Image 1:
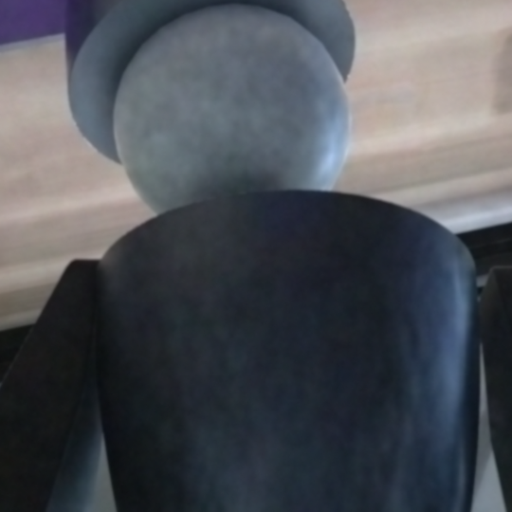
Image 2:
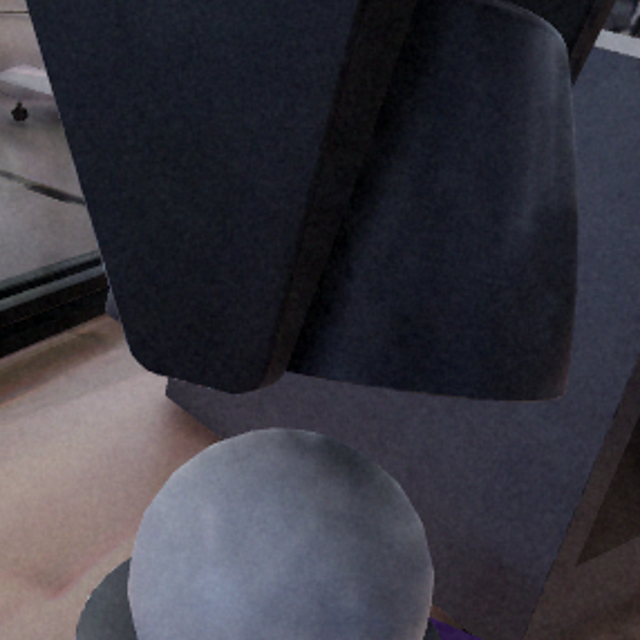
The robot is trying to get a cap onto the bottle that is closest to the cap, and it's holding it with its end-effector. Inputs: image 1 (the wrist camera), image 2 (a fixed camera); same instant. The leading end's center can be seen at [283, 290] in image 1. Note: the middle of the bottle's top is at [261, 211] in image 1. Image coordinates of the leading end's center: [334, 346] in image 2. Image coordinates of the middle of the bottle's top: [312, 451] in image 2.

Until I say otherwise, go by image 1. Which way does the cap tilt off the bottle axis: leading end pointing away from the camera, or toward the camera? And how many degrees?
6 deg toward

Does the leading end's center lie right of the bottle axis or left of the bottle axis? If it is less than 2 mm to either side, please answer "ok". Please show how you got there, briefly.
Leading end at [283, 290], bottle at [261, 211]
Gap along the axis ≈ 11.7 mm
Pushed straight on, it lands at [260, 214]
Its miss has a component of 2.2 px left
Scale that way ≈ 7.73 px/mm
Offset = 2.2 / 7.73 = 0.3 mm
=> ok

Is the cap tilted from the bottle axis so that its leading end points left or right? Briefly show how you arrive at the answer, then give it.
Leading end at [283, 290]
20 mm back along its center line: [290, 470]
If it were straight, that would be at [334, 454]
The difference has a component of 47.1 px left
At about 9.71 px/mm, that's 47.1 / 9.71 = 4.9 mm
Its back end leans asin(4.9 / 20) = 14° that way, so its leading end points right
=> Right
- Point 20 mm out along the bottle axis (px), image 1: [304, 349]
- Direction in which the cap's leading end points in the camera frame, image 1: [0.00, -0.73, 0.68]
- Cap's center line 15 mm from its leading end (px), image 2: [362, 192]
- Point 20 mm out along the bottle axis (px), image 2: [359, 269]
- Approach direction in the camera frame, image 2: [-0.21, 0.87, 0.45]
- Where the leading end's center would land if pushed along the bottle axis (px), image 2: [308, 448]

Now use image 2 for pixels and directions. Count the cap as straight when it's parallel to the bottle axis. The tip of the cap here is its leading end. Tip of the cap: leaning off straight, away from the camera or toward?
Toward

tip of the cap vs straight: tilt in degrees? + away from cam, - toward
-15°
